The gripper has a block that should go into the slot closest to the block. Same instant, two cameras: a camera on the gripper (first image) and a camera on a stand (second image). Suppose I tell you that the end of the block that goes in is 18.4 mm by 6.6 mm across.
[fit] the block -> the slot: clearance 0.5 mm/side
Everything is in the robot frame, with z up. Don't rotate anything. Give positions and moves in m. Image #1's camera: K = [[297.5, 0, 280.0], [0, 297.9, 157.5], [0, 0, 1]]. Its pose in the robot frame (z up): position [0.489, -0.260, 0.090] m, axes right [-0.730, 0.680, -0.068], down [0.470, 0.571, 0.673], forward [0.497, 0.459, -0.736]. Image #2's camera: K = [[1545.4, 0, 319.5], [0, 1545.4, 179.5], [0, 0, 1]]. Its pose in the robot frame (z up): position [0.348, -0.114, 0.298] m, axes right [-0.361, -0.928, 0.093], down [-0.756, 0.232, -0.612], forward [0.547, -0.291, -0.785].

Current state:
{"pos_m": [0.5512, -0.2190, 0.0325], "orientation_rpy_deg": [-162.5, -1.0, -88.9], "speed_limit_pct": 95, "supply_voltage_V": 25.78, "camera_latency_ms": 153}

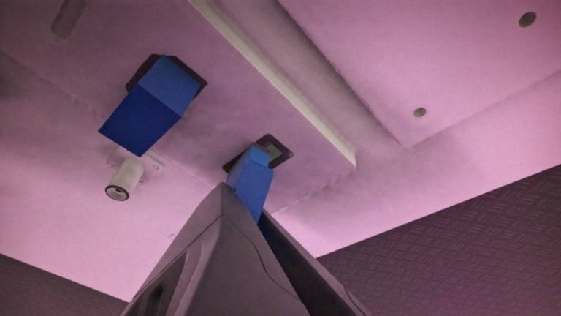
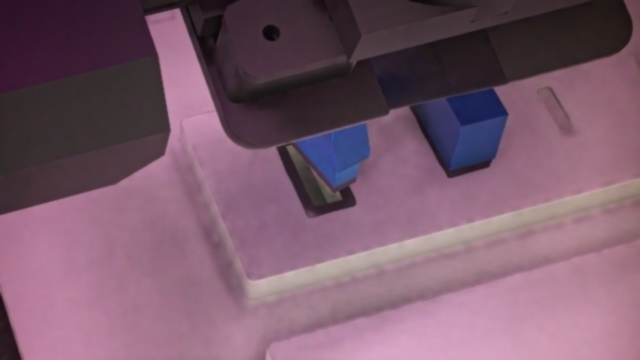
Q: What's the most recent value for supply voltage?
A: 25.78 V
